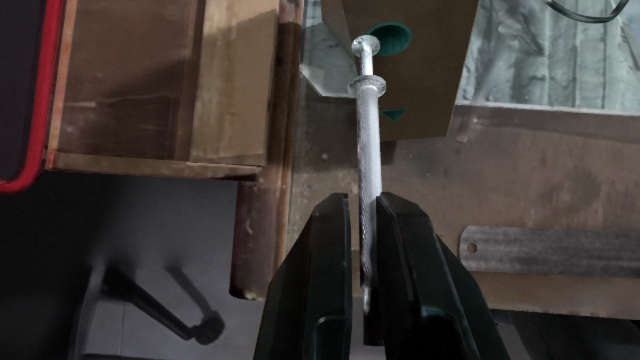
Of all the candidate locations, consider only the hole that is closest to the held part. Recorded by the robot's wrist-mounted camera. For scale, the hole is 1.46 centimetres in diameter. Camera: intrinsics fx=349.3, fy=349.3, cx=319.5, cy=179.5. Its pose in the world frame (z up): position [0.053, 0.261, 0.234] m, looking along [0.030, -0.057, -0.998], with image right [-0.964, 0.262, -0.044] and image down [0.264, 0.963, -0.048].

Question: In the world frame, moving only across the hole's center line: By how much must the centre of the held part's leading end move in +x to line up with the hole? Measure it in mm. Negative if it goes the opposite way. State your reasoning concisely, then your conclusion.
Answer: Move right ≈ 7.8 mm, along [-0.96, 0.23, 0.13]
Move away from the camera ≈ 0.5 mm, along [-0.06, 0.29, -0.95]
x: 7.8 × -0.96 + 0.5 × -0.06 = -7.5 mm
Answer: -7.5

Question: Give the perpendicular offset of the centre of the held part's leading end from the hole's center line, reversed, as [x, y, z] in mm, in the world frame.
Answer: [-7.5, 1.9, 0.6]

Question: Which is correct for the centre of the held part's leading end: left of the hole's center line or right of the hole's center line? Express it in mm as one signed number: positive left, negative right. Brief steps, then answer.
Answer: Leading end at x=365, y=45, hole at x=387, y=40
Gap along the axis ≈ 1.5 mm
Pushed straight in, it lands at x=365, y=41
Its miss has a component of 22.0 px left
Scale that way ≈ 2.83 px/mm
Offset = 22.0 / 2.83 = 7.8 mm
Answer: 7.8

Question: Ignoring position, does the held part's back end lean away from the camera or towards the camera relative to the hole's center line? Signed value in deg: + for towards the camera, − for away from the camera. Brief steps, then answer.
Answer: If it were straight, the held part would be seen about 51° from end-on
It's seen about 50° from end-on
Its back end leans 51 - 50 = 1° towards the camera, so its leading end points away from the camera
Answer: 1

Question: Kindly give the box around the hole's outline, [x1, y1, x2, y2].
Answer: [366, 25, 408, 53]

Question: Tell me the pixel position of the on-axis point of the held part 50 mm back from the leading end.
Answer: x=369, y=176

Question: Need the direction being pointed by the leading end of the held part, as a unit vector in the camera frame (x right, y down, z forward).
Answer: [0.02, -0.95, 0.33]

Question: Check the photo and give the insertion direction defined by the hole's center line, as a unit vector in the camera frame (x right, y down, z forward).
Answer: [0.02, -0.95, 0.31]

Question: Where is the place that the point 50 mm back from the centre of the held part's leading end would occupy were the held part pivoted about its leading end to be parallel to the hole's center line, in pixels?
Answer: x=369, y=176
